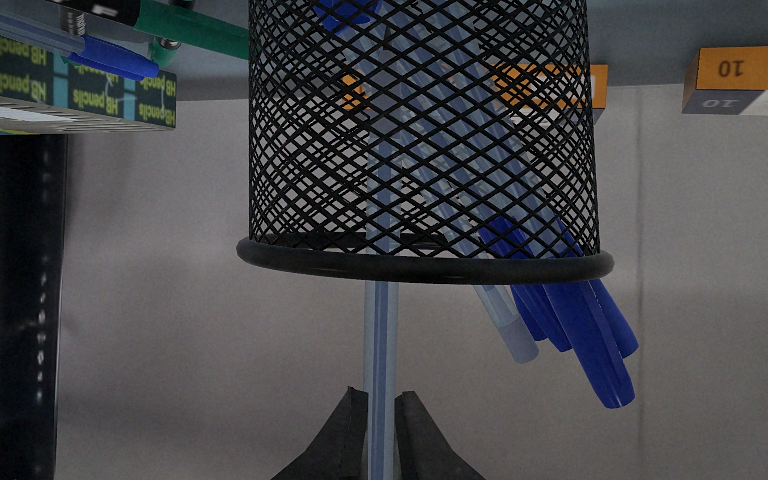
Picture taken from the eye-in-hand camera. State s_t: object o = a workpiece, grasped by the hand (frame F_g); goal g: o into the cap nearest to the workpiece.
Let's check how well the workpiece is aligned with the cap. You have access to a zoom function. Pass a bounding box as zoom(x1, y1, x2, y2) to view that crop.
zoom(300, 0, 460, 160)
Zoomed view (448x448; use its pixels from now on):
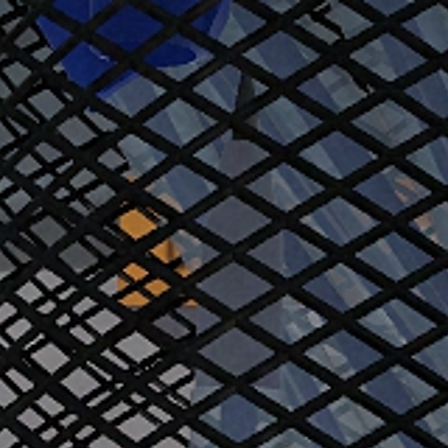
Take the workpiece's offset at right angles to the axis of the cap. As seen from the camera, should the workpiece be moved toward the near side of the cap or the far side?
far
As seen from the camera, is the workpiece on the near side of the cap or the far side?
near
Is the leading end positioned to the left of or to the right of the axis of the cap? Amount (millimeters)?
right, 7.6 mm
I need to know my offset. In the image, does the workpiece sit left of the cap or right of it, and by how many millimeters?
Right of it, 7.6 mm
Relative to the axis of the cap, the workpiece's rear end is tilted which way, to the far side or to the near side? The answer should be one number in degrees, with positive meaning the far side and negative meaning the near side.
0
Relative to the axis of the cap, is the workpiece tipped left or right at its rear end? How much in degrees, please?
right, 1 deg
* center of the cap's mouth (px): [149, 53]
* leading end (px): [246, 66]
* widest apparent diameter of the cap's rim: 96 px
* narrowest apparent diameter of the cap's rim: 26 px
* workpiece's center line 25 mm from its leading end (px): [238, 392]
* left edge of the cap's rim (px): [100, 51]
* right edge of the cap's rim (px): [197, 55]
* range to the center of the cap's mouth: 15.1 cm
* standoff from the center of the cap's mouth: 1.2 mm
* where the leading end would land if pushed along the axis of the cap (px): [247, 49]
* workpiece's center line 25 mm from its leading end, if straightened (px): [235, 392]
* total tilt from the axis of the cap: 1 deg
